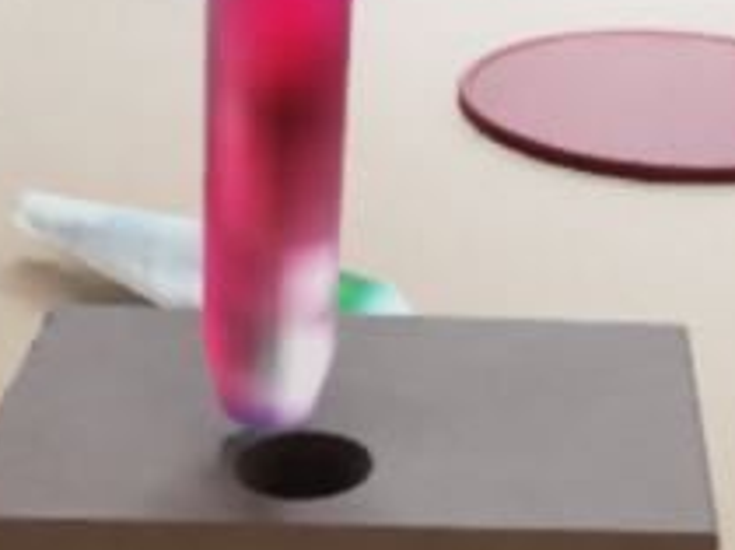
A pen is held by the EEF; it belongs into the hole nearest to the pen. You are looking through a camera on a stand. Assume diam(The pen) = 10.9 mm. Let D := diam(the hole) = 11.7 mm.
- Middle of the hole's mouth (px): [304, 464]
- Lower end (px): [267, 405]
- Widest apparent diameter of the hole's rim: 141 px
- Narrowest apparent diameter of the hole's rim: 69 px
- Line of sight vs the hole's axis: 60 degrees
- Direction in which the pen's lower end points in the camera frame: [-0.15, 0.82, 0.55]
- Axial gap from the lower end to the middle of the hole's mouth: 3 mm
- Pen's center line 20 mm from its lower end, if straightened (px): [252, 186]
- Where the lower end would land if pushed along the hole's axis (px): [268, 432]
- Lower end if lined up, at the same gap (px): [302, 437]

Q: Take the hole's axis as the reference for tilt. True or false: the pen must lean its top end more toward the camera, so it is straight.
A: False

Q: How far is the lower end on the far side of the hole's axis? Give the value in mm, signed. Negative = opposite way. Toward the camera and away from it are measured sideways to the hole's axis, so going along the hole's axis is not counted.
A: 6

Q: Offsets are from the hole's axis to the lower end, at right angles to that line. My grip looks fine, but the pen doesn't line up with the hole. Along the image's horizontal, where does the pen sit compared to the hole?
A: To the left of it.

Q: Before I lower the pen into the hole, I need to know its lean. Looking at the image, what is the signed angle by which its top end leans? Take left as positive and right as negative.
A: -5°

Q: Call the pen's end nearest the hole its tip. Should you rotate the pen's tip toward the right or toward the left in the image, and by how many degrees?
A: Toward the right, 5°
